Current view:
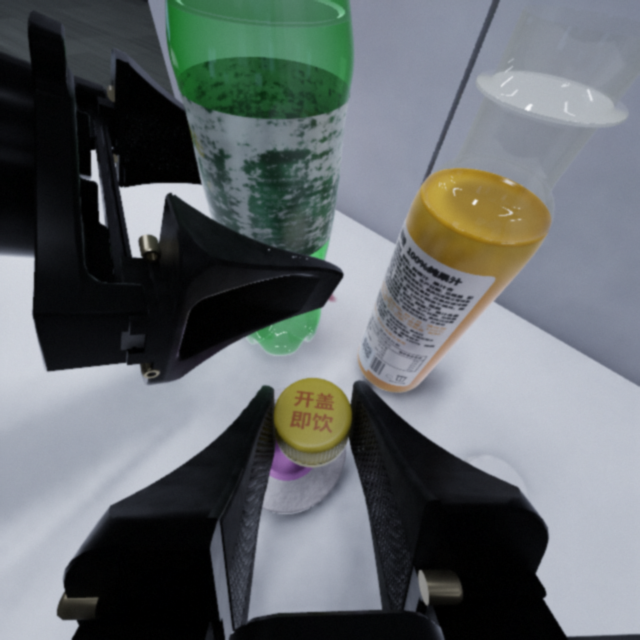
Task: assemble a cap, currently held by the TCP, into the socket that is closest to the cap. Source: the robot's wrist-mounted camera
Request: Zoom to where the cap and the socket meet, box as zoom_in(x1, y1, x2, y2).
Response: zoom_in(210, 360, 410, 560)
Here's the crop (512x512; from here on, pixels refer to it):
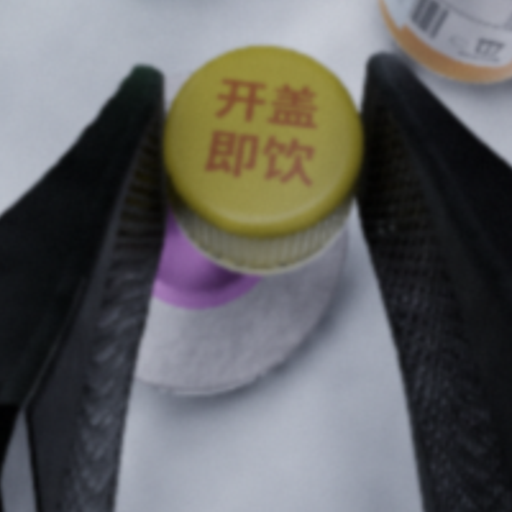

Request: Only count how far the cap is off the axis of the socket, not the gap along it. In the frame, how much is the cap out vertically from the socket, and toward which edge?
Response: 6.2 mm, toward the bottom edge

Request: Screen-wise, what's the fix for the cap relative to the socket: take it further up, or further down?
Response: Take it further up on the screen.

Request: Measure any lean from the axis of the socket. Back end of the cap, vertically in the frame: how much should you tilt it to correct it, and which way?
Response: 7.1°, down

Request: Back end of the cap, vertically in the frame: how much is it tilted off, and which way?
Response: 7.1°, up

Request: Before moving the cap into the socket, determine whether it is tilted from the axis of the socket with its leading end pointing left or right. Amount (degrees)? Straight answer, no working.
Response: Right, 1.9°

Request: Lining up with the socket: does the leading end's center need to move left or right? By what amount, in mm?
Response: Left, 11.3 mm

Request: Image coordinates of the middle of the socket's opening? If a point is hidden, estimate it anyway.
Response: [201, 213]

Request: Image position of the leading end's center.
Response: [262, 174]

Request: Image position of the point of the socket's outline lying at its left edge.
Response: [130, 212]

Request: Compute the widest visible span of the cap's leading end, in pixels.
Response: 189 px

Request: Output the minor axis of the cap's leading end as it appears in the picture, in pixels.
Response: 186 px

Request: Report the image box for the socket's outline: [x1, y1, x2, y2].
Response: [129, 142, 271, 292]

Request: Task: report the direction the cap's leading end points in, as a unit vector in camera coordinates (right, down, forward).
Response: [-0.04, 0.67, 0.74]

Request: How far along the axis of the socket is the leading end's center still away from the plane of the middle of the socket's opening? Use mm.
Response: Unclear from nearly end-on: roughly 45 to 65 mm. A side view would help.

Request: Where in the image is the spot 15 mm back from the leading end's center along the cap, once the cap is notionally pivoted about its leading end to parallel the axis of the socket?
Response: [267, 146]

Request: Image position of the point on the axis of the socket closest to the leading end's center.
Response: [195, 135]

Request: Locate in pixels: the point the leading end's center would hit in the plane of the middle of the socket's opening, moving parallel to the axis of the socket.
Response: [249, 242]
